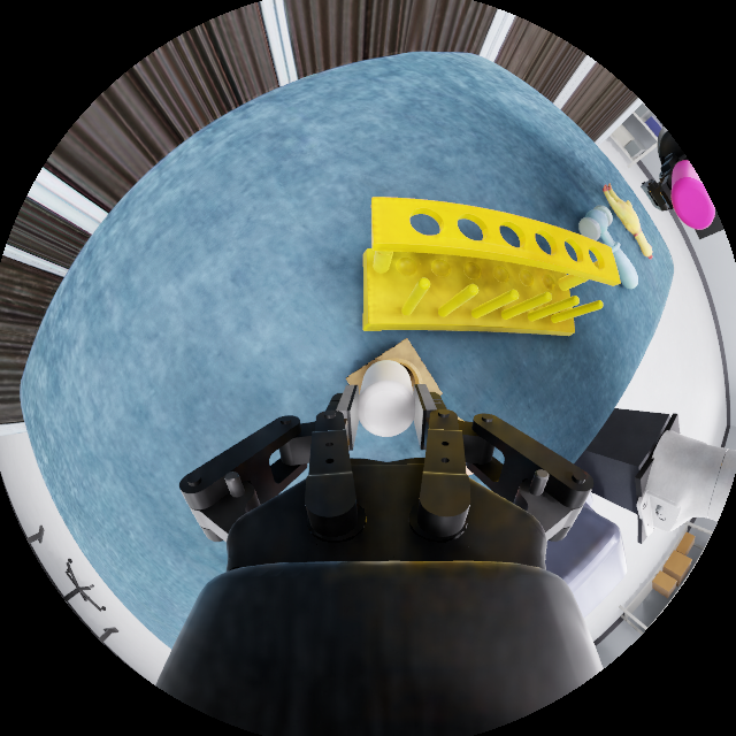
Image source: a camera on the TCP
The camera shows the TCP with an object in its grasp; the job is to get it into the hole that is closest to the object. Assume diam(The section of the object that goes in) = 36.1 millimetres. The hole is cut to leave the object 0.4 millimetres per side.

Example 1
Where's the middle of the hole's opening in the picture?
(395, 385)
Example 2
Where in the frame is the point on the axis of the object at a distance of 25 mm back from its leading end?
(387, 393)
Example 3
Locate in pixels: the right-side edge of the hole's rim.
(419, 385)
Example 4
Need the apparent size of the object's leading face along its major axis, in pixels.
48
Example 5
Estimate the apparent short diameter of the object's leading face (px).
46
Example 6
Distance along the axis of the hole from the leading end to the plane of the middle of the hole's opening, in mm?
Unclear from nearly end-on: probably 0 to 21 mm. A look from the side would settle it.
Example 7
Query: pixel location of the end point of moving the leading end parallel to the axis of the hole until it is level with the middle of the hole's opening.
(386, 383)
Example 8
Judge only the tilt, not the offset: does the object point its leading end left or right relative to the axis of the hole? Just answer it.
right
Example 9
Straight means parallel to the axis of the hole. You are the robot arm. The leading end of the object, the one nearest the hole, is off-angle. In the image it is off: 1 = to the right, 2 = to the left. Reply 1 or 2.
1
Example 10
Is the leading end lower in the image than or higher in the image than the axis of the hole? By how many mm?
2 mm higher
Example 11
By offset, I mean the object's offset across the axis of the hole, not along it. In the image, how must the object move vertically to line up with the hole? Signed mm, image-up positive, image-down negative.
-2 mm
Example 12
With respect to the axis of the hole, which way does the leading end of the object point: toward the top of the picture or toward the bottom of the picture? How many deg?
13° up
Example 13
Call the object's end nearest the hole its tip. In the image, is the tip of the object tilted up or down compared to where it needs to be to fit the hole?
up
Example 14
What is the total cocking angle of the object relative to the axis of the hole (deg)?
14
